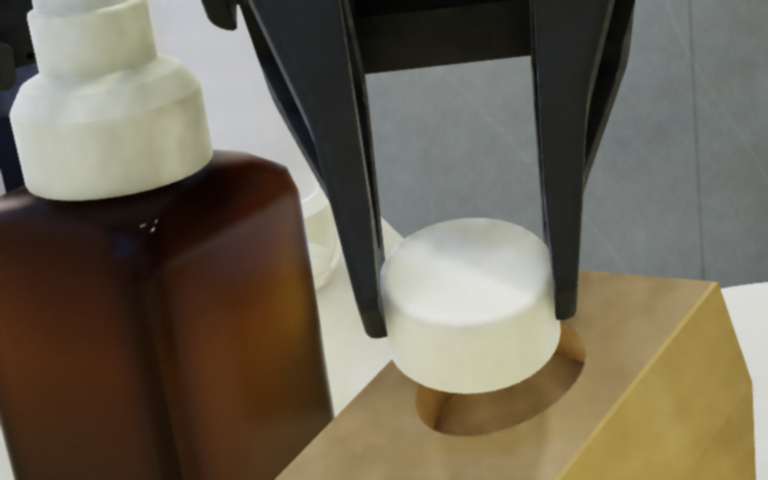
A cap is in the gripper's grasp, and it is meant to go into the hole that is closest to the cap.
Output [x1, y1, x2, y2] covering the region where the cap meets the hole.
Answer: [310, 110, 680, 480]
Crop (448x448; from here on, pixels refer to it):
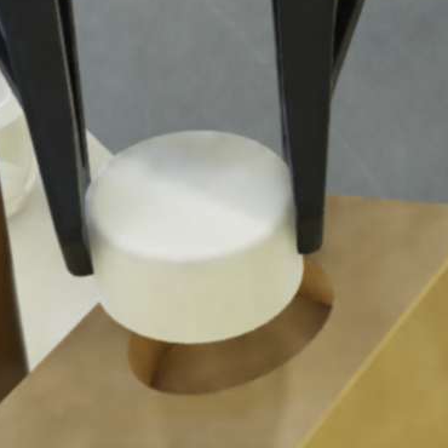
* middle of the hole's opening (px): (228, 321)
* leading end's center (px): (197, 270)
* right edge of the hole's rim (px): (329, 276)
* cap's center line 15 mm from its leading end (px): (189, 190)
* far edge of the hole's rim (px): (205, 269)
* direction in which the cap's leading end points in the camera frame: [0.12, 0.79, 0.60]
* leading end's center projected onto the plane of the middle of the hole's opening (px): (238, 362)
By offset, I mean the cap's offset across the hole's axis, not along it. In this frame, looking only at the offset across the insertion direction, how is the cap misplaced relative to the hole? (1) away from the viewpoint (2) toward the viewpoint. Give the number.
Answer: 2
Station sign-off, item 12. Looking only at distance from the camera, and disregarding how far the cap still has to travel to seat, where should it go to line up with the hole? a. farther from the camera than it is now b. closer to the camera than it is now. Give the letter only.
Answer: a
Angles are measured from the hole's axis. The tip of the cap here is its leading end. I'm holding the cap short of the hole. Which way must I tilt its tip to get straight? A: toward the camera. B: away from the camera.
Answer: A
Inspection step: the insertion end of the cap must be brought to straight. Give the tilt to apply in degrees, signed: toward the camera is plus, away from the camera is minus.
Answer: 12°
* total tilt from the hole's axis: 18°
